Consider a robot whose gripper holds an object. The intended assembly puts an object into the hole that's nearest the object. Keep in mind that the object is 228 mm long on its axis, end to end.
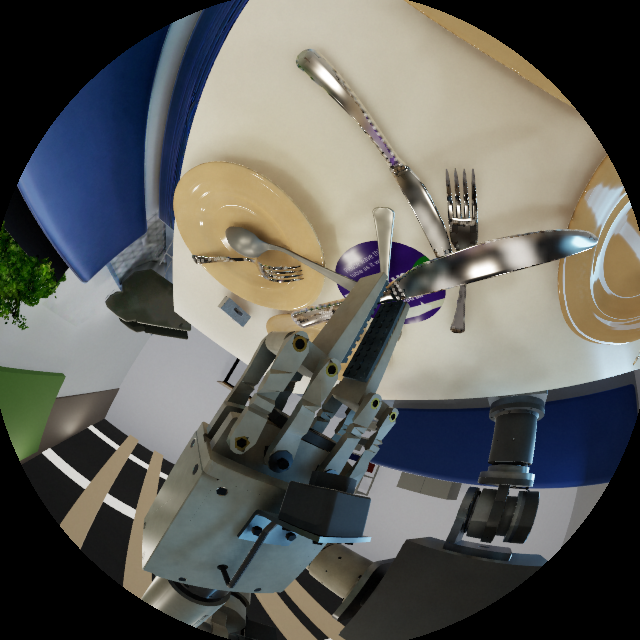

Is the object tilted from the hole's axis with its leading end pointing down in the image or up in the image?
down
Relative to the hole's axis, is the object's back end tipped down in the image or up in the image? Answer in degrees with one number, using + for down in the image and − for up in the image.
-15.9
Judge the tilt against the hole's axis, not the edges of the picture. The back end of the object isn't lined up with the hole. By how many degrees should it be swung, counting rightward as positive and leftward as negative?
-5.7°
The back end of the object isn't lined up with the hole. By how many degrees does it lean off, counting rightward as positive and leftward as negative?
+5.7°
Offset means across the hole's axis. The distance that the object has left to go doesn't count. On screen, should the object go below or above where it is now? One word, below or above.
below
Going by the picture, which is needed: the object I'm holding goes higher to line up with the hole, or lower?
lower
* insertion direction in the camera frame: [-0.56, -0.12, 0.82]
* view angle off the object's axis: 33.5°
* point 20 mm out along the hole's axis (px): (240, 312)
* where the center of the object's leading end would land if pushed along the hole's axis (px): (237, 305)
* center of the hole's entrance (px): (238, 311)
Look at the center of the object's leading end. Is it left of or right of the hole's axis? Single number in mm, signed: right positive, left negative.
-0.6
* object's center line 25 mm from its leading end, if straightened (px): (308, 324)
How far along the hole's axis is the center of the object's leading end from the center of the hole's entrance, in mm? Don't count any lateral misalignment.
Can't tell exactly when looking along the axis: probably 209 to 253 mm. A look from the side would settle it.
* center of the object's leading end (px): (295, 321)
